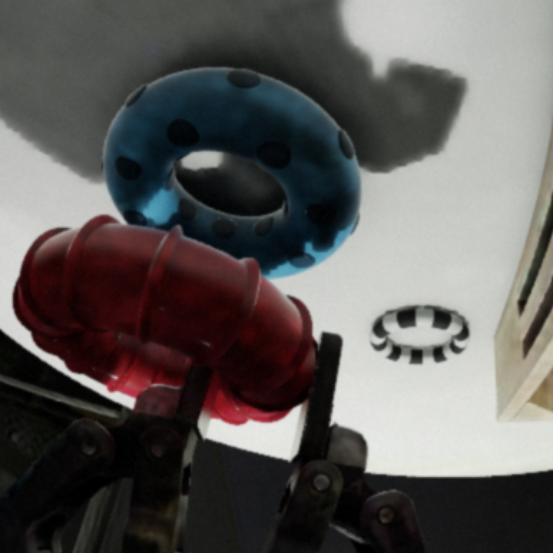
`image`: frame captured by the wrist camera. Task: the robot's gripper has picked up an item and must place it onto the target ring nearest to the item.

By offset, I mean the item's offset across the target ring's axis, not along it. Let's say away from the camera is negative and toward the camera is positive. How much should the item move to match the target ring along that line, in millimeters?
+8.9 mm

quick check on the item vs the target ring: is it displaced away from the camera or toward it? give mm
away from the camera, 8.9 mm

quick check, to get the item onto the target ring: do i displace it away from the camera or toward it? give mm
toward the camera, 8.9 mm

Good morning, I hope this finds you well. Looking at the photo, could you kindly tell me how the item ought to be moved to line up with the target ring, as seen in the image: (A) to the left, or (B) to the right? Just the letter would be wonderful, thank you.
B

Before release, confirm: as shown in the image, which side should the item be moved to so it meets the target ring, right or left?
Right
